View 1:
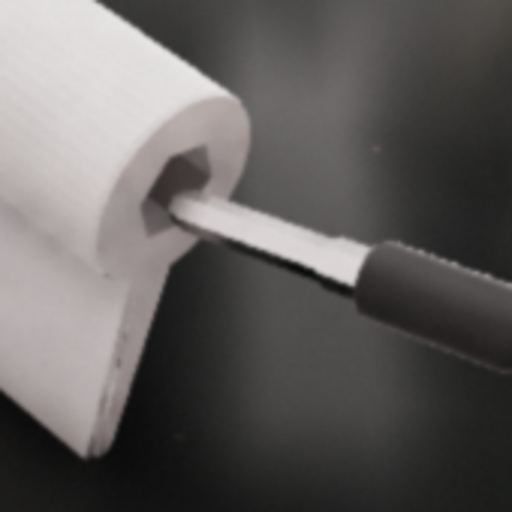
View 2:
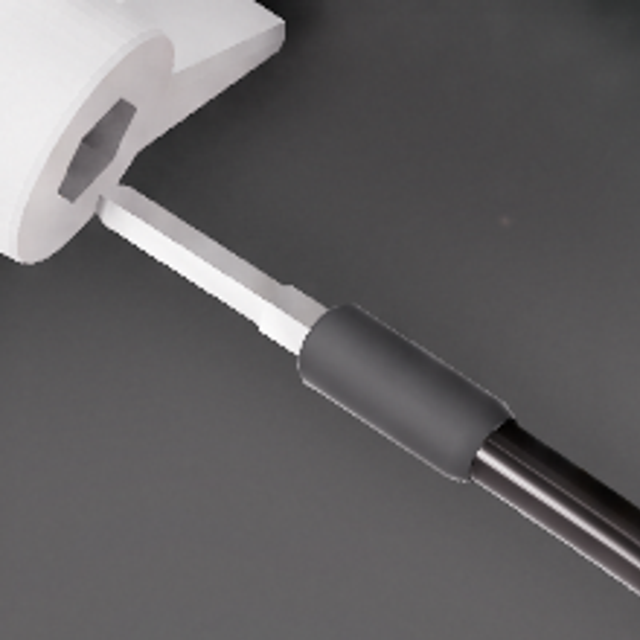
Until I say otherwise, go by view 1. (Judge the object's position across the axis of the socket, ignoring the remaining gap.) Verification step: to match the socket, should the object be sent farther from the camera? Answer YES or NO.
YES
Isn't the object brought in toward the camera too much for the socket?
Yes
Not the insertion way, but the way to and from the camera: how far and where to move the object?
3 mm farther from the camera
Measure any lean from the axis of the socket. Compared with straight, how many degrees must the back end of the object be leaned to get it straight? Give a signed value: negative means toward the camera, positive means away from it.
+4°
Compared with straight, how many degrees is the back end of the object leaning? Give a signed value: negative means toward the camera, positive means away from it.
-4°
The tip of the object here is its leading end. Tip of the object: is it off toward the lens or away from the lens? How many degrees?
Away from the lens, 4°
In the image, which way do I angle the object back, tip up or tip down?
Tip up
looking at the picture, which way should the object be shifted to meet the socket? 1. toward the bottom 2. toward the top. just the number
2
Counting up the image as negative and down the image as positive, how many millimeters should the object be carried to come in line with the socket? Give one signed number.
-1 mm
